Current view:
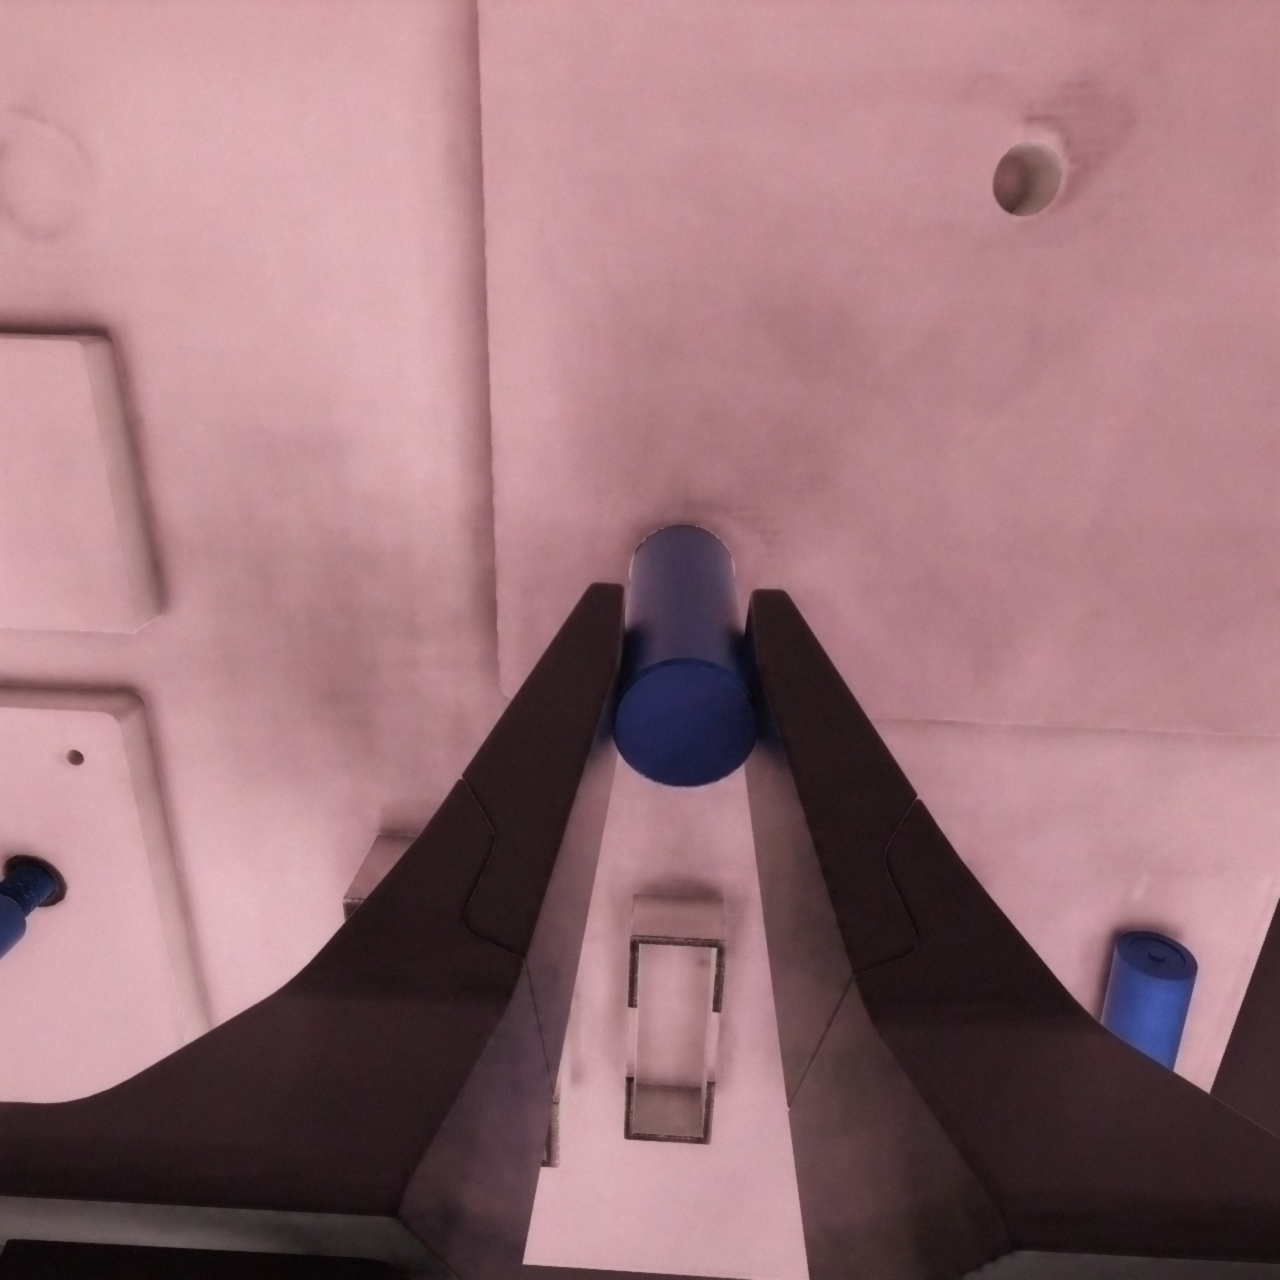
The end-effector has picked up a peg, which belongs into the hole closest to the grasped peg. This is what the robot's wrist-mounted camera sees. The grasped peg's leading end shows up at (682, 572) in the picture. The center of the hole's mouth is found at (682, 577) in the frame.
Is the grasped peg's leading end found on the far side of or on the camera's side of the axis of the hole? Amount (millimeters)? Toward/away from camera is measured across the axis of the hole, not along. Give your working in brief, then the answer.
Leading end at (682, 572), hole at (682, 577)
Gap along the axis ≈ 3.3 mm
Pushed straight in, it lands at (682, 566)
Its miss has a component of 10.6 px towards the camera
Scale that way ≈ 5.91 px/mm
Offset = 10.6 / 5.91 = 1.8 mm
Answer: Camera's side, 1.8 mm
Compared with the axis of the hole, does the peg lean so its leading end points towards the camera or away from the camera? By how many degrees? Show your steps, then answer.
If it were straight, the peg would be seen about 18° from end-on
It's seen about 19° from end-on
Its tail end leans 19 - 18 = 1° away from the camera, so its leading end points towards the camera
Answer: Towards, 1°
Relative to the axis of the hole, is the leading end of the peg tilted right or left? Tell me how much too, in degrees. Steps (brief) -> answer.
Leading end at (682, 572)
50 mm back along its center line: (684, 726)
If it were straight, that would be at (680, 715)
The difference has a component of 4.5 px right
At about 9.33 px/mm, that's 4.5 / 9.33 = 0.5 mm
Its tail end leans asin(0.5 / 50) = 1° that way, so its leading end points left
Answer: Left, 1°
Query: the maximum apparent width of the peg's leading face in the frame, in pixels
101 px
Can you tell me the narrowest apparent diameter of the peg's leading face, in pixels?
95 px
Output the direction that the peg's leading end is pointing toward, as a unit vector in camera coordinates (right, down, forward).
[0.04, -0.40, 0.92]
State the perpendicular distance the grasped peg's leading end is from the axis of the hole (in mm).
1.8 mm
